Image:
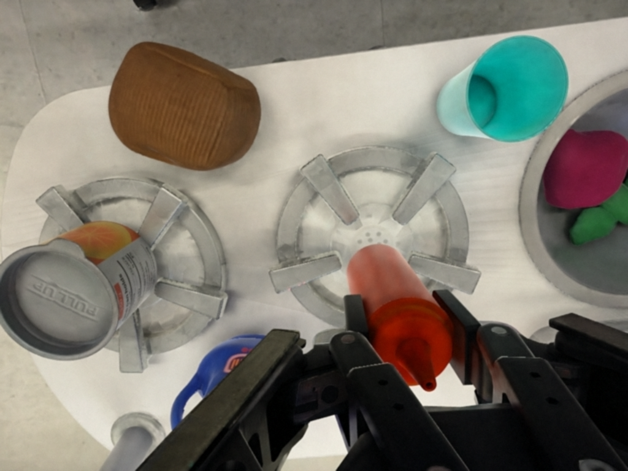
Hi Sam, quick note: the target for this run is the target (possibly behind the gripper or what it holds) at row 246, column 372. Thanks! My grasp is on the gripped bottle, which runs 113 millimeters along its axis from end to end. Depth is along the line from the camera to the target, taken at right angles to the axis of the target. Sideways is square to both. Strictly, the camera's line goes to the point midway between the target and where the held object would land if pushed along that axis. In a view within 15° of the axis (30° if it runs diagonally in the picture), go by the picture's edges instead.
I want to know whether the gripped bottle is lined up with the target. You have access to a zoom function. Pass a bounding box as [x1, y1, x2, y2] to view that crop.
[280, 190, 510, 420]
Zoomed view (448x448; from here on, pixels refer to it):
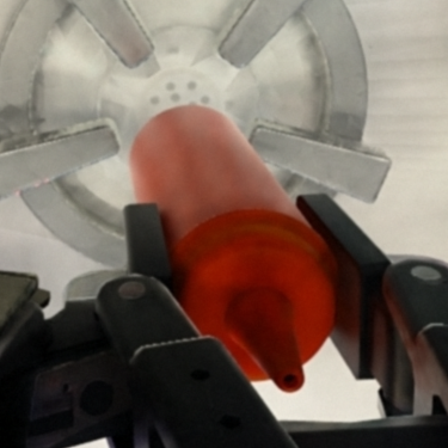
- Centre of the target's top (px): (180, 109)
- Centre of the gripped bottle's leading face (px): (187, 161)
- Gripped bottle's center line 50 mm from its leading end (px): (216, 225)
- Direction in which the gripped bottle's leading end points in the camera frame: [0.02, -0.21, 0.98]
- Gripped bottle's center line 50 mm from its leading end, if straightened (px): (216, 229)
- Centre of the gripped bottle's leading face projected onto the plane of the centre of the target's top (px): (173, 127)
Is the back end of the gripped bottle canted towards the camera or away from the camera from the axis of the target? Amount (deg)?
Towards, 1°
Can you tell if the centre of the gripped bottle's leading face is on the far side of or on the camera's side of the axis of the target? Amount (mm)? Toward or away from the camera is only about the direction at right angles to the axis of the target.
Far side, 5.2 mm
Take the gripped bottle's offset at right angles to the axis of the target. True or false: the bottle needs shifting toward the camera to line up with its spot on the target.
True
